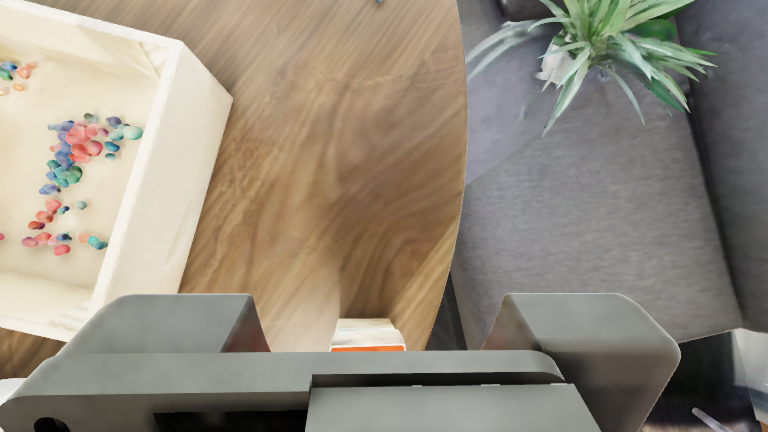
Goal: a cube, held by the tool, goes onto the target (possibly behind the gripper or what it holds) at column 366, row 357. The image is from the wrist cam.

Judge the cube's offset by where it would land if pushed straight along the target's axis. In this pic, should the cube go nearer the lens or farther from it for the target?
Farther
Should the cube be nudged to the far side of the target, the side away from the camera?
Yes
